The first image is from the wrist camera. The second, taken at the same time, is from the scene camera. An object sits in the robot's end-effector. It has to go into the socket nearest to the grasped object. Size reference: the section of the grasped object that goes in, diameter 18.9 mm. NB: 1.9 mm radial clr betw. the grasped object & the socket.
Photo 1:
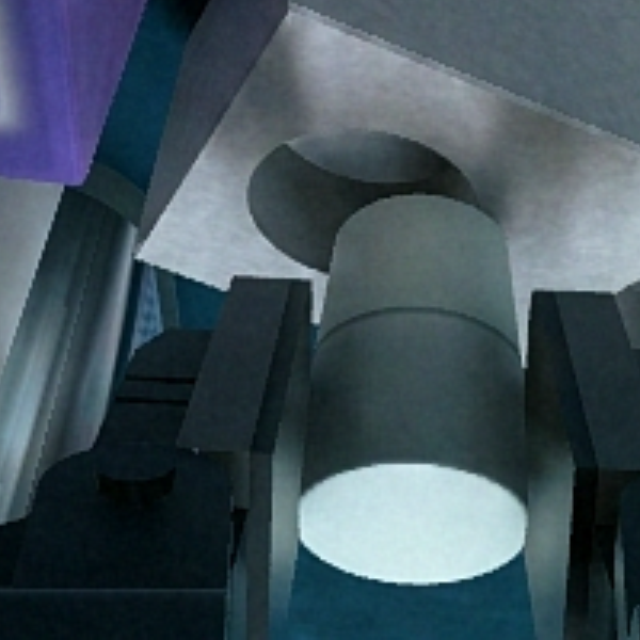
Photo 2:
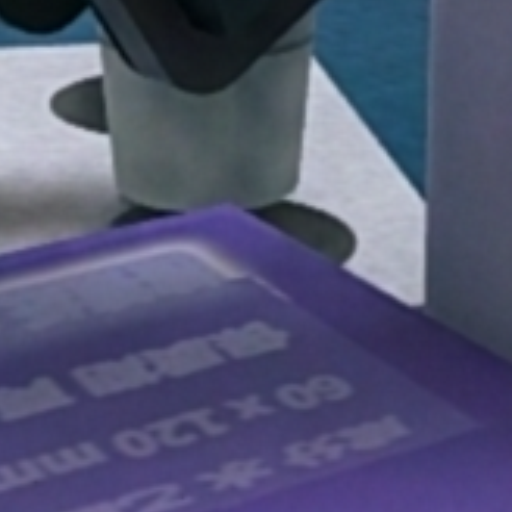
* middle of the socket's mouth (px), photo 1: [363, 208]
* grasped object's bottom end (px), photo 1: [421, 247]
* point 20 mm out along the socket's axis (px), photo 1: [339, 380]
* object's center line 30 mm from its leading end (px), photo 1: [411, 528]
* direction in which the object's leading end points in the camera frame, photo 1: [0.04, -0.72, 0.69]
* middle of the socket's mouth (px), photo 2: [228, 238]
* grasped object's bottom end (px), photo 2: [206, 185]
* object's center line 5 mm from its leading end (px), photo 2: [206, 132]
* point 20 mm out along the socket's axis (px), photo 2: [233, 20]
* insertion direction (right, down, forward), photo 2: [-0.01, 0.93, 0.37]
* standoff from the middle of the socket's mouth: 3 mm
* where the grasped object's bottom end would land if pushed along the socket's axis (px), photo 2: [206, 214]
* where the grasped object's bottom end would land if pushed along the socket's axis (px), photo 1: [423, 225]

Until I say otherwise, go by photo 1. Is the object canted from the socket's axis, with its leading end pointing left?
yes

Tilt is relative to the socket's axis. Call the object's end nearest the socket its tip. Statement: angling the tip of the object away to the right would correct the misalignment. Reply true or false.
true

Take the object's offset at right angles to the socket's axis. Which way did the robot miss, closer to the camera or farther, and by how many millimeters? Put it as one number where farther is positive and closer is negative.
+1 mm

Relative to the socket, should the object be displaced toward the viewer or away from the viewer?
Toward the viewer
